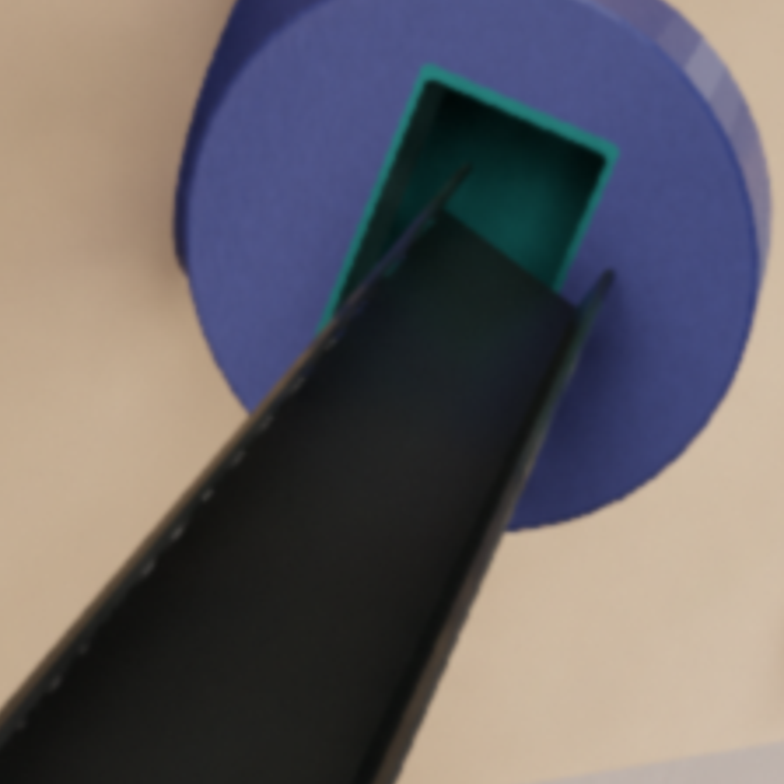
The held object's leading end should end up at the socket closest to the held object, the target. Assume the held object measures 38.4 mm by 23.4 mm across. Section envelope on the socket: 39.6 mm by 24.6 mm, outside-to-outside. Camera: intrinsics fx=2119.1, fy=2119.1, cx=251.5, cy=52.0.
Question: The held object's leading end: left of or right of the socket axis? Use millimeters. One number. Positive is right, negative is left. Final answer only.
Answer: 0

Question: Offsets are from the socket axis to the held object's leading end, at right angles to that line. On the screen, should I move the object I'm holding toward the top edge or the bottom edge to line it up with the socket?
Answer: top

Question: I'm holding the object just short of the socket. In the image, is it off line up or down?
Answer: down

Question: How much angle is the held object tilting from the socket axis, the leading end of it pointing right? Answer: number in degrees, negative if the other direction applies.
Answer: -0.9

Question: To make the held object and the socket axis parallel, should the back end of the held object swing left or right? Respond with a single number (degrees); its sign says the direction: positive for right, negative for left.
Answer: -0.9

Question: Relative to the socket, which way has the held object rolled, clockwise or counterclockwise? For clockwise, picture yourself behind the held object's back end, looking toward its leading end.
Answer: clockwise

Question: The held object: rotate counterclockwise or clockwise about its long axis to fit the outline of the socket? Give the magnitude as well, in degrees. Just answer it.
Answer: 13.5 degrees counterclockwise

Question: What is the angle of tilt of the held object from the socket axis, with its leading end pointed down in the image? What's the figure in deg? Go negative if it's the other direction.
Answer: -0.5

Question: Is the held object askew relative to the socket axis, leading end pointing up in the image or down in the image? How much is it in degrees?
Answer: 0.5 degrees up
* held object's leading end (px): (454, 329)
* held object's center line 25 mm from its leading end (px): (414, 392)
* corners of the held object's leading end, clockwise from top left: (466, 158), (618, 271), (443, 495), (299, 384)
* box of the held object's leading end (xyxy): [299, 158, 618, 495]
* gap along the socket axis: 0 mm
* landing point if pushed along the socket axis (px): (455, 329)
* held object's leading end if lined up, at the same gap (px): (458, 256)
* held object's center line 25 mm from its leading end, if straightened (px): (411, 389)
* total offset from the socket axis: 10 mm
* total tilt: 1.0 degrees
